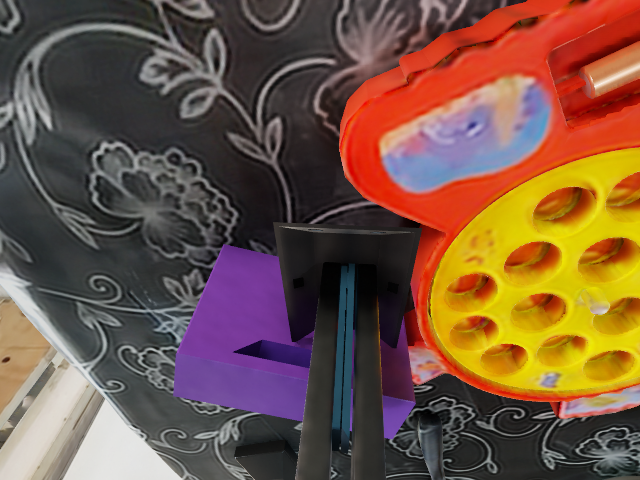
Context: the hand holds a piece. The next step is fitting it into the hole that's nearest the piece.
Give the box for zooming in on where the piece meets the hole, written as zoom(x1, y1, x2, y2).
zoom(130, 140, 470, 480)
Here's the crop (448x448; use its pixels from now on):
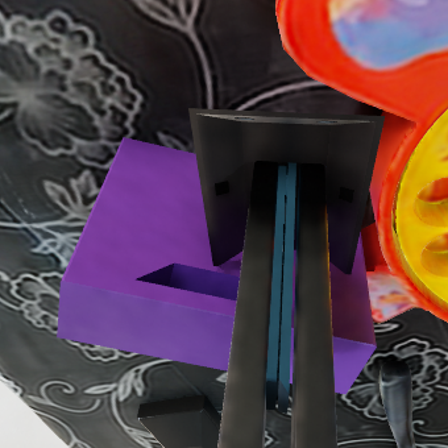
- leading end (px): [282, 258]
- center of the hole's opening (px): [208, 282]
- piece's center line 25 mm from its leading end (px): [283, 210]
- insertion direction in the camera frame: [-0.24, 0.79, 0.57]
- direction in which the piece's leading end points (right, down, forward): [0.03, 0.68, 0.73]
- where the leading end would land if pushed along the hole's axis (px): [276, 272]
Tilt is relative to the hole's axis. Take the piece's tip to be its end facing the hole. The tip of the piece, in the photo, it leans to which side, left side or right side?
right
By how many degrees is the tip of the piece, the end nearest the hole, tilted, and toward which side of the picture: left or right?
12° to the right
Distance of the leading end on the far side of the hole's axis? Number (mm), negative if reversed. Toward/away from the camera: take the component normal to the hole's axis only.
13
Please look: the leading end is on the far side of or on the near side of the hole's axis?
far side
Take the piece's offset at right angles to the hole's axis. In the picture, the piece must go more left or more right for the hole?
More left
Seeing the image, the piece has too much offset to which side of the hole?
The right
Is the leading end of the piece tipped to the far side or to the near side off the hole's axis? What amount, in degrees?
15° to the far side
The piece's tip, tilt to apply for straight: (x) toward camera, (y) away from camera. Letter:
x
